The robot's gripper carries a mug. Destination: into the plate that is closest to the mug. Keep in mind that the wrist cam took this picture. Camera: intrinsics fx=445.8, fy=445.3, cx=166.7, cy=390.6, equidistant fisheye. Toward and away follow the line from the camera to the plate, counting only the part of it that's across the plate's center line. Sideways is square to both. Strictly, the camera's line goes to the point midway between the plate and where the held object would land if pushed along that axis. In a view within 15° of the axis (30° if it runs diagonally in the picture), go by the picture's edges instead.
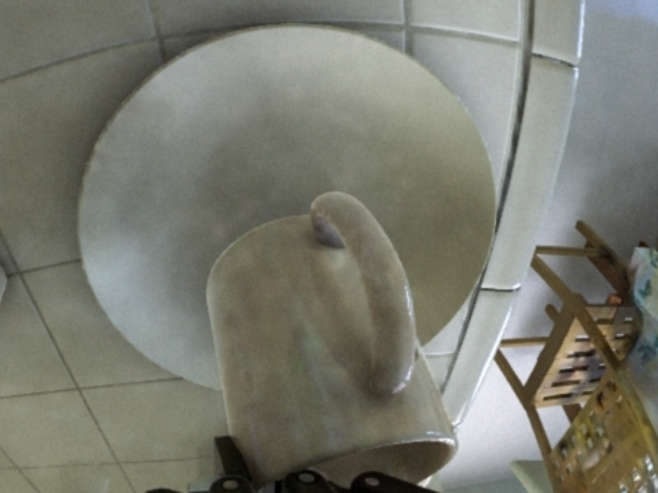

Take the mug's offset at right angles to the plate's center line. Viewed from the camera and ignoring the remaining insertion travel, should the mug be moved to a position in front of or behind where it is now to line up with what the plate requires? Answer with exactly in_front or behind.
in_front
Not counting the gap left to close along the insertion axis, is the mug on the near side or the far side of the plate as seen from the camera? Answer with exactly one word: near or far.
far
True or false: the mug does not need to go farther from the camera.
True
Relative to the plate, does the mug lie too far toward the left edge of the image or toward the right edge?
It lies too far toward the left edge.
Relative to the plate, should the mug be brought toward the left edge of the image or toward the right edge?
It should be brought toward the right edge.
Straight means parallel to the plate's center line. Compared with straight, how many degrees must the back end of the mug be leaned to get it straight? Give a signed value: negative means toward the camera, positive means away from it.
-12°
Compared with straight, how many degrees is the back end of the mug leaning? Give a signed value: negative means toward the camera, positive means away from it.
+12°
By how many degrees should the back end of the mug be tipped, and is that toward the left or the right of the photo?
3°, toward the left.
